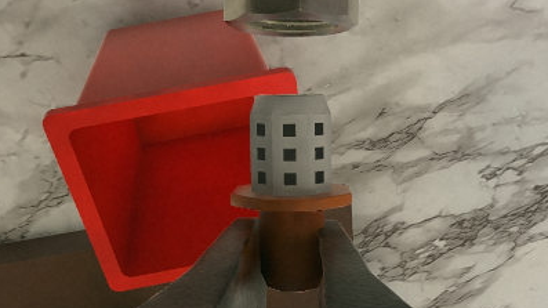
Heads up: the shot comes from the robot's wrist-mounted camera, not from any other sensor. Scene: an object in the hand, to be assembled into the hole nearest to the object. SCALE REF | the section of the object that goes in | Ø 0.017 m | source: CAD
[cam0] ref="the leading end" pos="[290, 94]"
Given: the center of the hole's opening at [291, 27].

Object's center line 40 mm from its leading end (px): [293, 276]
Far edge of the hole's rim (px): [291, 35]
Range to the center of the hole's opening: 13.8 cm
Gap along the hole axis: 13 mm
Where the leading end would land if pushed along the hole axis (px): [291, 31]
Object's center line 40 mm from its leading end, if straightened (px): [287, 279]

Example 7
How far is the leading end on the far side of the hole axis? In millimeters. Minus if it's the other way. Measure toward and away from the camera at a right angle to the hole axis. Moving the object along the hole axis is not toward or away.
+4

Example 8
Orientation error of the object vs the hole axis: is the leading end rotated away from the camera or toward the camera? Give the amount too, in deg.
Toward, 4.1 deg

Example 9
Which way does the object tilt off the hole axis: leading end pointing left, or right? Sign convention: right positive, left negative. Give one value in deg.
-1.6

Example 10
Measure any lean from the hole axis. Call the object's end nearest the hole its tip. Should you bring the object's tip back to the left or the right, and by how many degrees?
The right, 1.6°
